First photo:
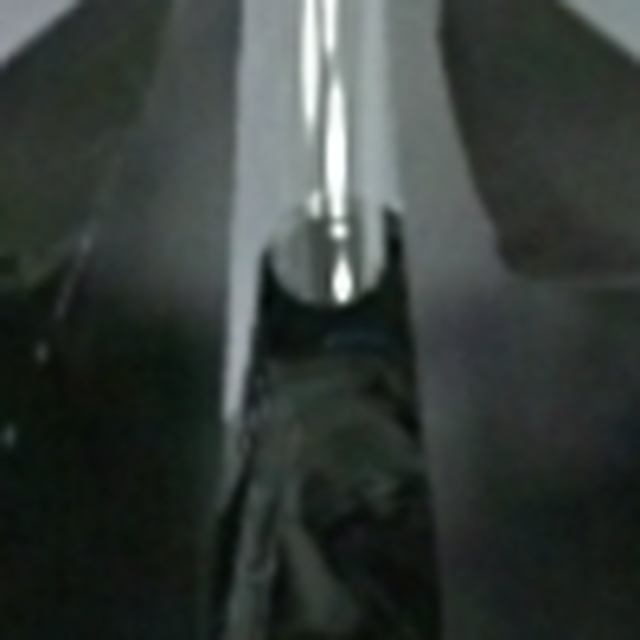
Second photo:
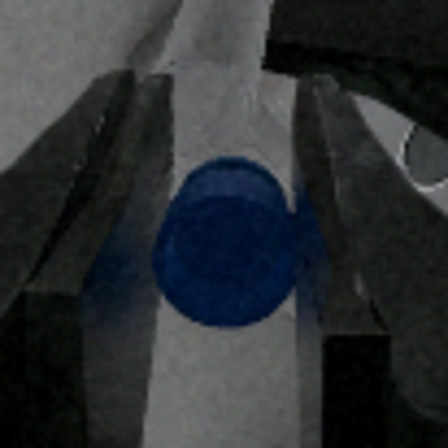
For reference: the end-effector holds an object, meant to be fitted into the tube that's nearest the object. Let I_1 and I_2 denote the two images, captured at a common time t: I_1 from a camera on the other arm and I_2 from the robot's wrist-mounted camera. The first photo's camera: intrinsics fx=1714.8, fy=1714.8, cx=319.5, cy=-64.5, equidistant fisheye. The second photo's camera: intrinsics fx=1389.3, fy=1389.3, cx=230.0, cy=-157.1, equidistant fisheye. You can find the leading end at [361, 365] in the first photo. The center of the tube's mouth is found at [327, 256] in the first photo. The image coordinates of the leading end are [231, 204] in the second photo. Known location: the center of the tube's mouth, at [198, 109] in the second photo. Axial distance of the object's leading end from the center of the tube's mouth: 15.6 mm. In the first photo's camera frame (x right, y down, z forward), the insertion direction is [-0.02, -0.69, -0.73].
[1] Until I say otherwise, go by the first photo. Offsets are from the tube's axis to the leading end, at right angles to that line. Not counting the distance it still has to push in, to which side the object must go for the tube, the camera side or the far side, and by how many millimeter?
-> To the far side, 5.1 mm.
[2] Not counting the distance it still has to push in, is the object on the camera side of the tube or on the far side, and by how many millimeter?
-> On the camera side, 5.1 mm.
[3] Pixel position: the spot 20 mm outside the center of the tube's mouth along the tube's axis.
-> [330, 346]
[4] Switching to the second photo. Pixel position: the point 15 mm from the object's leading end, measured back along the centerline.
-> [225, 256]
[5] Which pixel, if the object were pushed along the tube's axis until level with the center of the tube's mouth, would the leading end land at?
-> [243, 142]
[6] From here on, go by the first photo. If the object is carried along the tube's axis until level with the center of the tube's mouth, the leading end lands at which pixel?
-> [361, 295]
